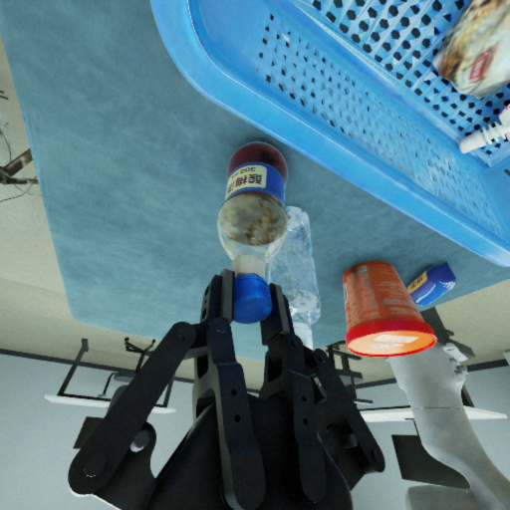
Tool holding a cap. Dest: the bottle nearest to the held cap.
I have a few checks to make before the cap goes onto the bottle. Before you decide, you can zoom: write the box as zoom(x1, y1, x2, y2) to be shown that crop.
zoom(200, 240, 300, 340)
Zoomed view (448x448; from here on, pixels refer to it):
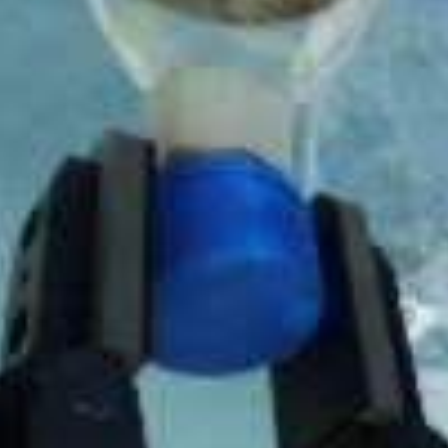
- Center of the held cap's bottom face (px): (211, 225)
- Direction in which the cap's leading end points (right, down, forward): [-0.11, -0.64, 0.76]
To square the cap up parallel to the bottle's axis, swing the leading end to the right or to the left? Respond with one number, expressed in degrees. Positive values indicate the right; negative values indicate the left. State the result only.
9
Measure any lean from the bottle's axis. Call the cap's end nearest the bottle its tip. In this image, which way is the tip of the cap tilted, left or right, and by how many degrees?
Left, 9 degrees
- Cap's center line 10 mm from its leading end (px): (217, 277)
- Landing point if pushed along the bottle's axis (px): (213, 196)
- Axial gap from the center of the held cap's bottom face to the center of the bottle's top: 0.53 cm
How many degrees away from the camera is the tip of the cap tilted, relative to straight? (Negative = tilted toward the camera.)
12°
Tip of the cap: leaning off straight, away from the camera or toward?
Away
